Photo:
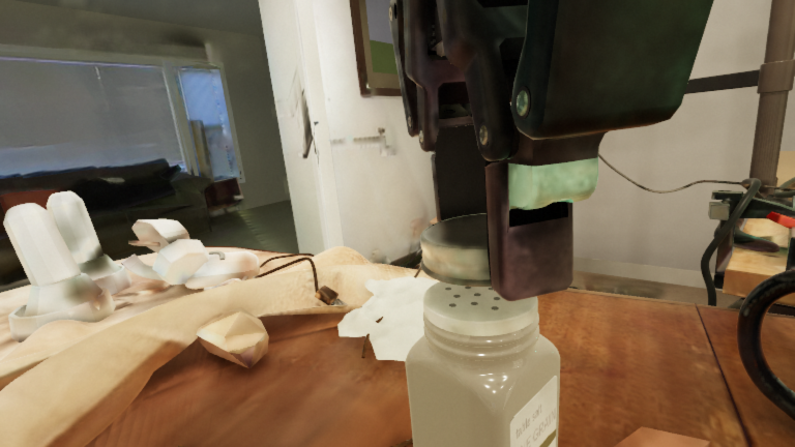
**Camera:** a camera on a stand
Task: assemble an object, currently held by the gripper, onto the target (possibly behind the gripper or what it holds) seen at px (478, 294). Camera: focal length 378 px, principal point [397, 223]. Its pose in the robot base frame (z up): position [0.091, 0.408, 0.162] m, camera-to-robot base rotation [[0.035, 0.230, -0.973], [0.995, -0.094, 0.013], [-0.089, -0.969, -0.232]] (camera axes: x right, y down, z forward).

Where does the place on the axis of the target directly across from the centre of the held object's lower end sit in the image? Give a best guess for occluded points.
[477, 260]
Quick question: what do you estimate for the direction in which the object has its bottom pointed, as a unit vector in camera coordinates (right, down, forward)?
[0.13, 0.96, 0.25]
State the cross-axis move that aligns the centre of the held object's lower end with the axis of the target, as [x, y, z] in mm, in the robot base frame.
[-0.7, -3.0, 0.0]
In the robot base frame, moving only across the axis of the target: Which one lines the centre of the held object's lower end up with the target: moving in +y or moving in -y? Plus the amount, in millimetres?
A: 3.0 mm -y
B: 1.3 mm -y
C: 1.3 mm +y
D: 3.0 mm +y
A
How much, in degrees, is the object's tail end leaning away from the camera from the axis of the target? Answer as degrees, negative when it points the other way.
-1
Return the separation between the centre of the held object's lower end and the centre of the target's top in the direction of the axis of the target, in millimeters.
12.6
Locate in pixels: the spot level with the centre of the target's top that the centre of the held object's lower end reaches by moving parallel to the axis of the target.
[487, 294]
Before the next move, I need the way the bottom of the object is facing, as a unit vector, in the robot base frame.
[-0.02, 0.04, -1.00]
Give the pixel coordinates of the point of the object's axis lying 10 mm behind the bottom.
[484, 231]
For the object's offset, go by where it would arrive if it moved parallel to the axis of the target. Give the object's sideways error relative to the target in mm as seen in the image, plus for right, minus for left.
+3.0 mm
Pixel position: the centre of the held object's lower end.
[486, 259]
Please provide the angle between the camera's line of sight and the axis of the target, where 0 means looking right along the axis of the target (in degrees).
65
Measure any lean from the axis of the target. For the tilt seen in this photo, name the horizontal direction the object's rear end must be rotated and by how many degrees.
Right, 2°
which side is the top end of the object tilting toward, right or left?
left
